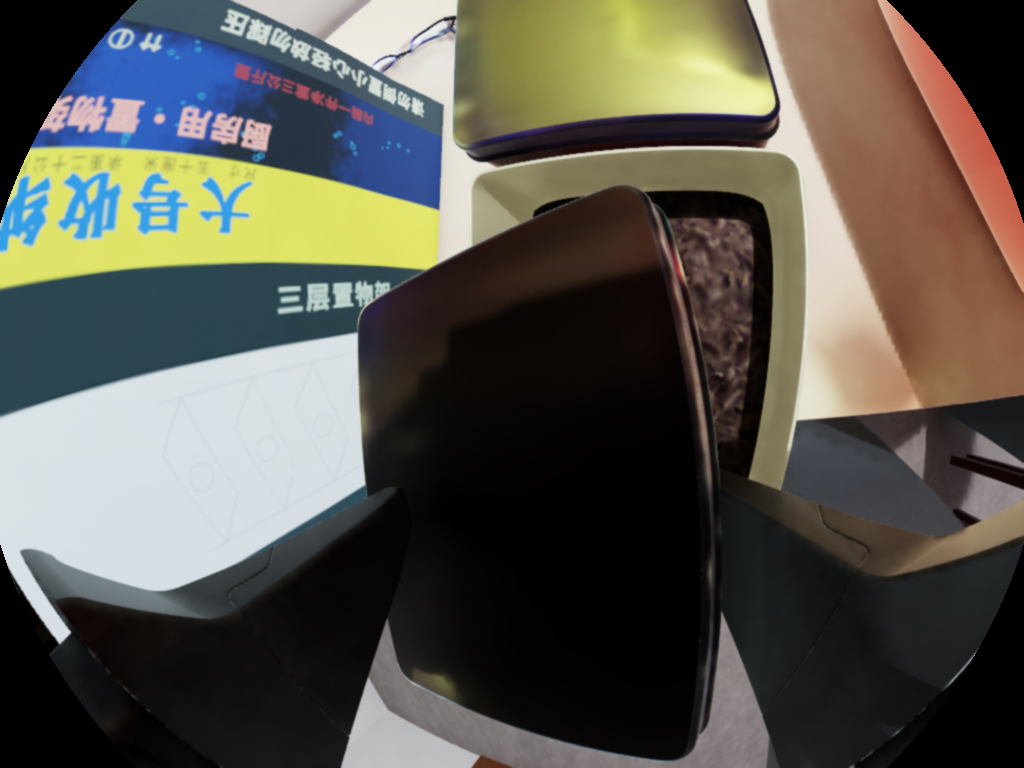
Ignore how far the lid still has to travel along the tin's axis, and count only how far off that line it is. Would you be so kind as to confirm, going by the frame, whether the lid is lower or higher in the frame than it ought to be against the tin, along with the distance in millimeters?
Lower, 25 mm
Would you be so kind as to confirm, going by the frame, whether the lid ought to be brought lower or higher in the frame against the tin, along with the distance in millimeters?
Higher, 25 mm
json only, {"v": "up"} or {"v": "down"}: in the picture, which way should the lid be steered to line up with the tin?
{"v": "up"}
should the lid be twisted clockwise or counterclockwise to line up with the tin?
clockwise
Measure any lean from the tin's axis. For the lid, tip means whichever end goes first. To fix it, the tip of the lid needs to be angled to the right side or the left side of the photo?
It needs to be angled to the left side.
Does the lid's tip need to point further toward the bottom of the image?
No
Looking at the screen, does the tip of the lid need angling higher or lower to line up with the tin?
Higher
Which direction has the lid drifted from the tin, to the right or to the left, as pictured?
It has drifted to the left.
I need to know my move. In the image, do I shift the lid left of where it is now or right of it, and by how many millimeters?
Right of it, 19 mm
